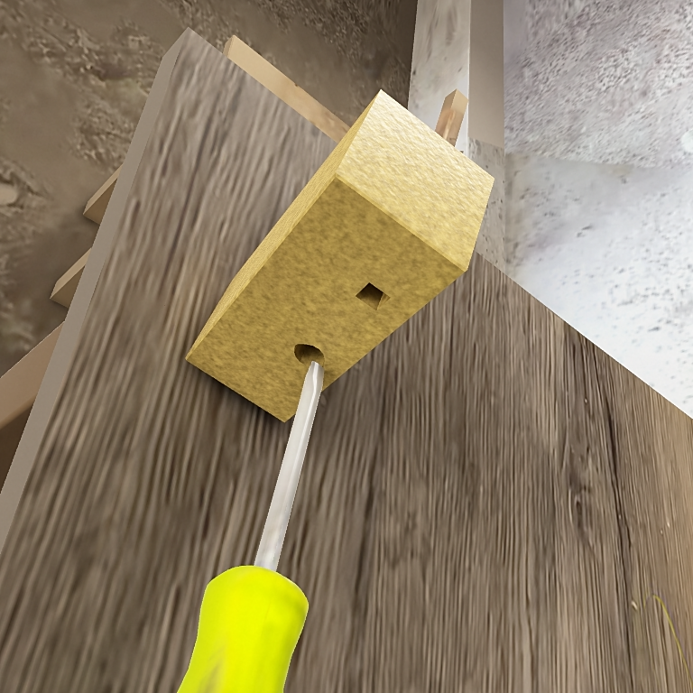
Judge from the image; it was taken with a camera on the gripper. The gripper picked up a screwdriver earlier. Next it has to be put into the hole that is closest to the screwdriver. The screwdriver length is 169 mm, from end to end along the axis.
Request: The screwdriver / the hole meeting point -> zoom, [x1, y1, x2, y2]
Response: [250, 320, 360, 430]
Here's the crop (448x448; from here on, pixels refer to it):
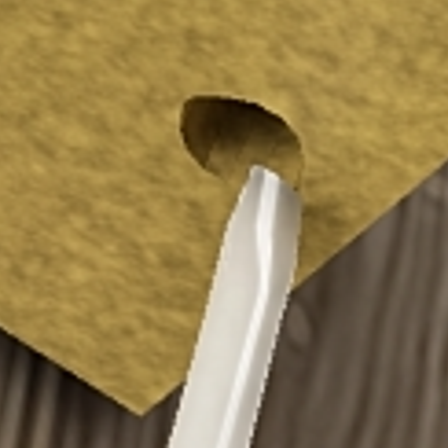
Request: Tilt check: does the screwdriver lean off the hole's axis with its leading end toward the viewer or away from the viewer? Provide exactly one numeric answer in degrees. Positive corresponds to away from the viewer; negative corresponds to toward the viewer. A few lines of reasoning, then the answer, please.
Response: Leading end at [278, 183]
20 mm back along its center line: [227, 377]
If it were straight, that would be at [183, 398]
The difference has a component of 31.1 px toward the viewer
At about 8.42 px/mm, that's 31.1 / 8.42 = 3.7 mm
Its rear end leans asin(3.7 / 20) = 11° that way, so its leading end points away from the viewer
Answer: 11
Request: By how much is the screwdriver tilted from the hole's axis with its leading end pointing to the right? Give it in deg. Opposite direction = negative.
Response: -6
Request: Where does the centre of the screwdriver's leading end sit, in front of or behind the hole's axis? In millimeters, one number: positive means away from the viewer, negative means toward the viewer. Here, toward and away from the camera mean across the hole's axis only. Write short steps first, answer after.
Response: Leading end at [278, 183], hole at [242, 143]
Gap along the axis ≈ 0.8 mm
Pushed straight in, it lands at [281, 175]
Its miss has a component of 13.0 px away from the viewer
Scale that way ≈ 8.69 px/mm
Offset = 13.0 / 8.69 = 1.5 mm
Answer: 1.5
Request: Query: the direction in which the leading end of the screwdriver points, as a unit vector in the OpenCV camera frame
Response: [0.14, -0.62, 0.77]
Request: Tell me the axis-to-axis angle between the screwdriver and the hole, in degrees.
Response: 12°
